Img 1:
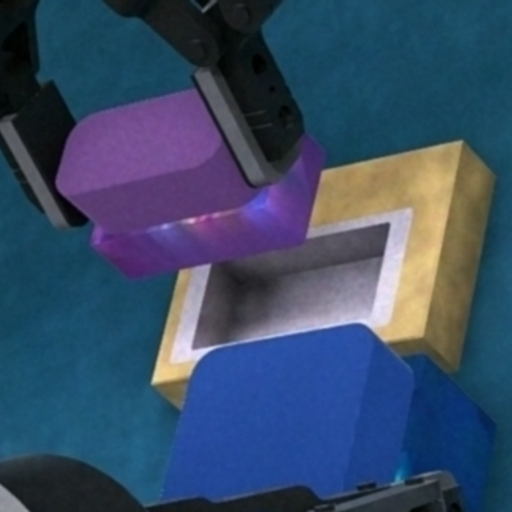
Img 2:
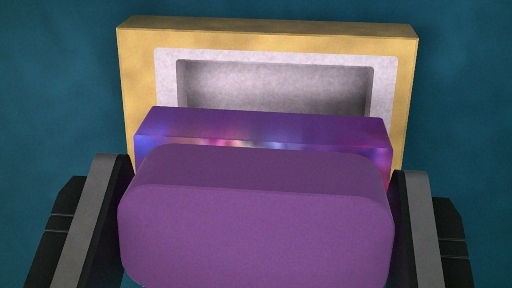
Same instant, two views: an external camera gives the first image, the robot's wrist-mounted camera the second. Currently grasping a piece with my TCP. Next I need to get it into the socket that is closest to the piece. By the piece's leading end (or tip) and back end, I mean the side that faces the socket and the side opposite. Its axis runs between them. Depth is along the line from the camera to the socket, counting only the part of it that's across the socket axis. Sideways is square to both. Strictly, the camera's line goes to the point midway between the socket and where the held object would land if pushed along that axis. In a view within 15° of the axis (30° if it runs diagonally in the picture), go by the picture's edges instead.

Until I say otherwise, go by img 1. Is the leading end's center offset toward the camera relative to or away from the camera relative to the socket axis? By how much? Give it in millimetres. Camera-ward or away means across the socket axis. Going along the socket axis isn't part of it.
away, 1.9 mm

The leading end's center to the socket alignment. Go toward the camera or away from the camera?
toward

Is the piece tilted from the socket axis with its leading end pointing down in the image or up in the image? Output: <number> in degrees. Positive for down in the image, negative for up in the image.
-1.0

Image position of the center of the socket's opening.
(289, 286)

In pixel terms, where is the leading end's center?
(226, 216)

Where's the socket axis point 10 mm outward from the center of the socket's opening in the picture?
(270, 268)

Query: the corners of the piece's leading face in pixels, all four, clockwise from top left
(152, 189), (326, 149), (304, 244), (128, 280)

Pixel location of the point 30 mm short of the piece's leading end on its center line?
(162, 157)

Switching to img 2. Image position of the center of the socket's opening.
(272, 110)

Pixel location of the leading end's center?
(264, 164)

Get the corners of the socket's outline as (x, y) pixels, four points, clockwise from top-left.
(175, 58), (374, 66), (365, 159), (179, 150)

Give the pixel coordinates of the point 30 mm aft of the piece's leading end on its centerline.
(256, 223)

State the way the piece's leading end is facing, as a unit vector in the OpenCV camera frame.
[0.07, -0.42, 0.91]

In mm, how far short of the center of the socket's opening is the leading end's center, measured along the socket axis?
33.2 mm

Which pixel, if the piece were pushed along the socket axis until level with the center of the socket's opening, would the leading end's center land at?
(272, 118)

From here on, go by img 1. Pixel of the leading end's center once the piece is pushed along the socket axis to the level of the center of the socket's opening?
(291, 278)

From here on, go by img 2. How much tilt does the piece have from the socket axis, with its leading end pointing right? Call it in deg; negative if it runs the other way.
-1.1
